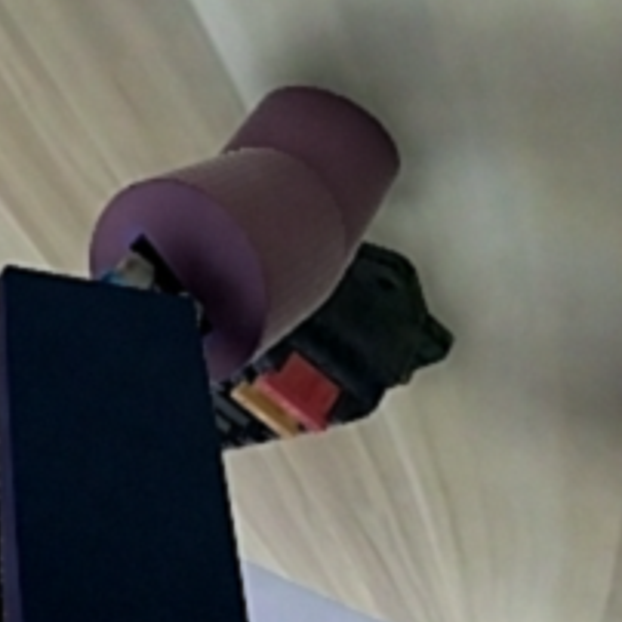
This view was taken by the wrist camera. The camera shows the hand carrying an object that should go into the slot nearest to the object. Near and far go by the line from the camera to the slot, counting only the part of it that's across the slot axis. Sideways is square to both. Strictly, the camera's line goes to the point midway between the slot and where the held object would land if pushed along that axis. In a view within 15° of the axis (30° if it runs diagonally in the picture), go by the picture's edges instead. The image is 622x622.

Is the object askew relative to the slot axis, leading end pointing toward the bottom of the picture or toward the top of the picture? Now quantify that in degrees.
22° up
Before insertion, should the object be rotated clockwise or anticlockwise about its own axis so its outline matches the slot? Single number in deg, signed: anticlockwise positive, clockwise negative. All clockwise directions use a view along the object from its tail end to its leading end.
0
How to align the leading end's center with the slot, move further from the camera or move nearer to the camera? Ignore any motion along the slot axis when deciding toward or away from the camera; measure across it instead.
further
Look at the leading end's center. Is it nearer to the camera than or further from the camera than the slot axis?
nearer
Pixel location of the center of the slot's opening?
(170, 286)
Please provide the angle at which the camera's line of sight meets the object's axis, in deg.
47
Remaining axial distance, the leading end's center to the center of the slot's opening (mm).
2.4 mm
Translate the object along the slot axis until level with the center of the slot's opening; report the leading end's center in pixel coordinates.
(177, 275)
